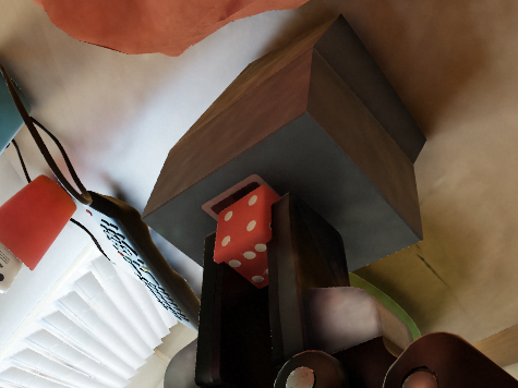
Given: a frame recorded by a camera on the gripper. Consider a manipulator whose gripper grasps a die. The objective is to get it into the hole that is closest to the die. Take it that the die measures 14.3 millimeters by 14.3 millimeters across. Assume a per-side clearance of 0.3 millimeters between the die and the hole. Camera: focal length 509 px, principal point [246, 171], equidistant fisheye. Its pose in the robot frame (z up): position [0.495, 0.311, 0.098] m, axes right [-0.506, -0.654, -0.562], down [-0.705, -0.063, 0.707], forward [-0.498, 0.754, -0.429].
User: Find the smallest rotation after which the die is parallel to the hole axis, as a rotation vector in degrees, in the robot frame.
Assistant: [-5, 3, 2]
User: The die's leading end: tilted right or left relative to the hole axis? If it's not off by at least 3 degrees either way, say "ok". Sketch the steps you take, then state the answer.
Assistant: Leading end at [261, 214]
10 mm back along its center line: [260, 248]
If it were straight, that would be at [255, 247]
The difference has a component of 4.9 px right
At about 4.67 px/mm, that's 4.9 / 4.67 = 1.0 mm
Its rear end leans asin(1.0 / 10) = 6° that way, so its leading end points left
Final answer: left
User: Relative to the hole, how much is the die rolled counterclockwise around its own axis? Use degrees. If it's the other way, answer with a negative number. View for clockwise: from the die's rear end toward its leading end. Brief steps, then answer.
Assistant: Across its leading end, its midline runs from [239, 228] to [285, 200]
Matched to the hole, that would run from [239, 228] to [285, 200]
So it's rolled about 0°
Final answer: 0
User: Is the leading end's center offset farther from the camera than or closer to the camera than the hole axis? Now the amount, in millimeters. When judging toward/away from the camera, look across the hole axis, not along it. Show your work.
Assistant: Leading end at [261, 214], hole at [253, 213]
Gap along the axis ≈ 2.6 mm
Pushed straight in, it lands at [263, 206]
Its miss has a component of 9.1 px closer to the camera
Scale that way ≈ 3.0 px/mm
Offset = 9.1 / 3.0 = 3.0 mm
Final answer: 3.0 mm closer
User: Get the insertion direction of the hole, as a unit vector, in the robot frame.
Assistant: [0.00, 0.50, -0.86]
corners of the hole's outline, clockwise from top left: [209, 208], [254, 180], [297, 219], [251, 243]
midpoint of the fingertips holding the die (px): [275, 236]
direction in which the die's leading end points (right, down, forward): [0.05, -0.66, 0.75]
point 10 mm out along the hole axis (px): [246, 245]
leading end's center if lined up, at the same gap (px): [251, 221]
